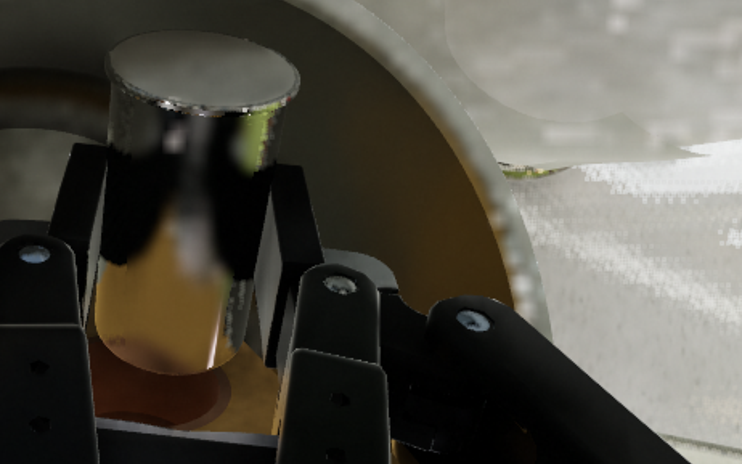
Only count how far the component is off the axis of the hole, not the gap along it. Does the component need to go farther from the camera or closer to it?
Closer to the camera, by 8.3 mm.
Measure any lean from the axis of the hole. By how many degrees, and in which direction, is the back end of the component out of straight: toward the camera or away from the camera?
11.9°, toward the camera
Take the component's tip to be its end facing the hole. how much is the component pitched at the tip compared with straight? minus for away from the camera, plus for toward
-11.9°
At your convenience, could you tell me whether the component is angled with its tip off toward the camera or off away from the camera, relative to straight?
Away
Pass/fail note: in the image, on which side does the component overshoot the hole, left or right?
Right
